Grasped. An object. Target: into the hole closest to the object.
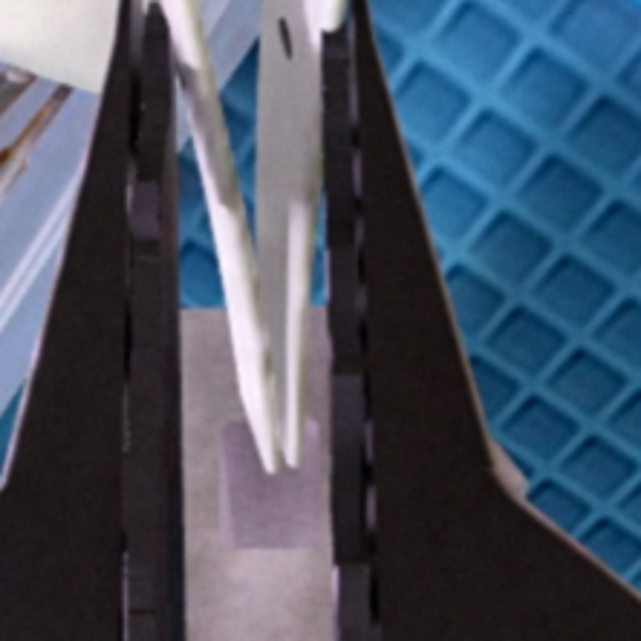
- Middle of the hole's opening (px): [269, 482]
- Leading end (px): [271, 426]
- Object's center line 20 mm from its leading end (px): [261, 277]
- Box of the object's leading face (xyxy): [238, 378, 305, 475]
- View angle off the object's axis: 28 deg
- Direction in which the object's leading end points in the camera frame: [0.06, 0.47, 0.88]
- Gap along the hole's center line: 2.7 mm
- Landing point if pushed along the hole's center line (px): [273, 445]
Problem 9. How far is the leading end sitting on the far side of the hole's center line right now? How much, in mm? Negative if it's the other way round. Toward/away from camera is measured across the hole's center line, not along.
3.2
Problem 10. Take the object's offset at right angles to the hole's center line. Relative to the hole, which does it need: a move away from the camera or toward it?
toward
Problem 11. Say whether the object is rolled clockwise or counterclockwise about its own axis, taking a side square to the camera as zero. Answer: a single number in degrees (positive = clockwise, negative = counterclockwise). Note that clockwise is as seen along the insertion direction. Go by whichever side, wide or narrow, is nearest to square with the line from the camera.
-13
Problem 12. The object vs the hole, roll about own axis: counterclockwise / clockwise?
Counterclockwise
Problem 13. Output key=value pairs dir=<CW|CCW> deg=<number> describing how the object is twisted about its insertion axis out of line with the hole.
dir=CCW deg=16
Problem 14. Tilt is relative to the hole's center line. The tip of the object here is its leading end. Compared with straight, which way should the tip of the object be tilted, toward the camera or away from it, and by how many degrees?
Toward the camera, 4°
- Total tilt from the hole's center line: 4 deg
